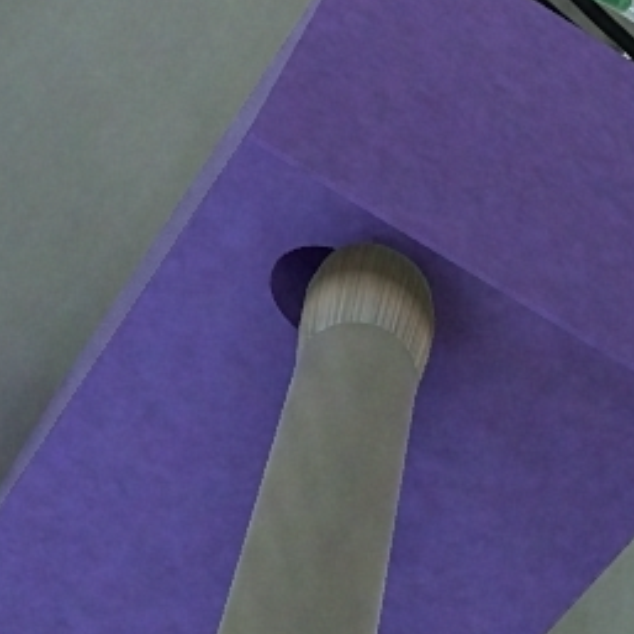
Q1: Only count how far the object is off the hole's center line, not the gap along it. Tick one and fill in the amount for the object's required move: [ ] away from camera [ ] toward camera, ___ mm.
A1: Away from camera, 4.3 mm
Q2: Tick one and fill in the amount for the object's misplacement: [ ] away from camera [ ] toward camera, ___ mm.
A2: Toward camera, 4.3 mm
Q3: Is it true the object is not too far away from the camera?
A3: Yes
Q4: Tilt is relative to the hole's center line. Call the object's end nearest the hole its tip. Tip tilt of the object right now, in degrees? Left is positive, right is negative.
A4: +4°
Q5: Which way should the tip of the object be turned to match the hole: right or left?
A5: Right
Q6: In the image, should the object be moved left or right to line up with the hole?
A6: Left
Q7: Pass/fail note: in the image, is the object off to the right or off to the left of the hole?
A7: Off to the right
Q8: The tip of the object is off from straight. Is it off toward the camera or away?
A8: away
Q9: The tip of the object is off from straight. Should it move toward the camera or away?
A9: toward
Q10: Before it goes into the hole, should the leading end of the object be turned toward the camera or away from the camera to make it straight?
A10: toward
